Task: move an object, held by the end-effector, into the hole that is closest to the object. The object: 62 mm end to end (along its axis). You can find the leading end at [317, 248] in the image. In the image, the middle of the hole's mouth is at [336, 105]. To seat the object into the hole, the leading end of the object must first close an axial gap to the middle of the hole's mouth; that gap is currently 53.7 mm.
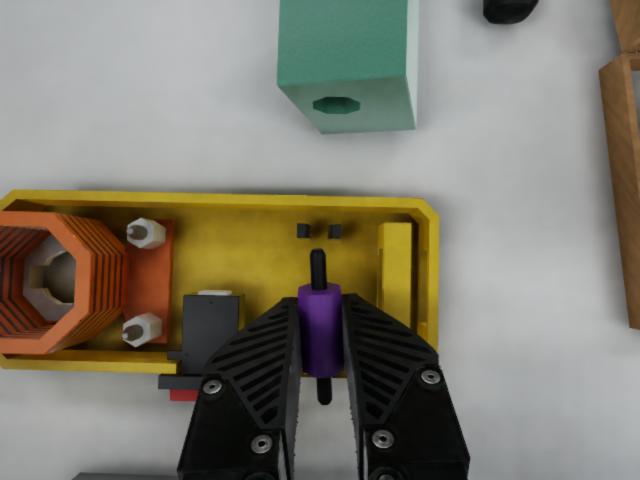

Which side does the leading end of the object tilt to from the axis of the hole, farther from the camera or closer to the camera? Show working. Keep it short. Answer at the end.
If it were straight, the object would be seen about 88° from end-on
It's seen about 102° from end-on
Its tail end leans 102 - 88 = 14° farther from the camera, so its leading end points closer to the camera
So: closer

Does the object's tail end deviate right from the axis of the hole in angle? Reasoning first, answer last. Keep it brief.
Leading end at [317, 248]
50 mm back along its center line: [323, 374]
If it were straight, that would be at [312, 387]
The difference has a component of 10.3 px right
At about 2.67 px/mm, that's 10.3 / 2.67 = 3.9 mm
Its tail end leans asin(3.9 / 50) = 4° that way, so its leading end points left
So: yes

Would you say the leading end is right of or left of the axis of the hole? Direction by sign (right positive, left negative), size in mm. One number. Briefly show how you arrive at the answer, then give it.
Leading end at [317, 248], hole at [336, 105]
Gap along the axis ≈ 53.7 mm
Pushed straight in, it lands at [322, 105]
Its miss has a component of 14.5 px left
Scale that way ≈ 2.68 px/mm
Offset = 14.5 / 2.68 = 5.4 mm
So: -5.4

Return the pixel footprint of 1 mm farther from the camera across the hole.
1.0

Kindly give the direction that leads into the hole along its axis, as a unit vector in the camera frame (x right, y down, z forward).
[0.03, -1.00, 0.05]

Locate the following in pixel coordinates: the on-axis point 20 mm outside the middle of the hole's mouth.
[334, 158]

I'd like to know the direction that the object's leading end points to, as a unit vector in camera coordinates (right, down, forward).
[-0.05, -0.98, -0.19]

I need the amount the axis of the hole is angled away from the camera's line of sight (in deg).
70°

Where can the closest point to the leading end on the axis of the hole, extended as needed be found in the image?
[332, 249]

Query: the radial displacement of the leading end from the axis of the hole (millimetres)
5.4 mm
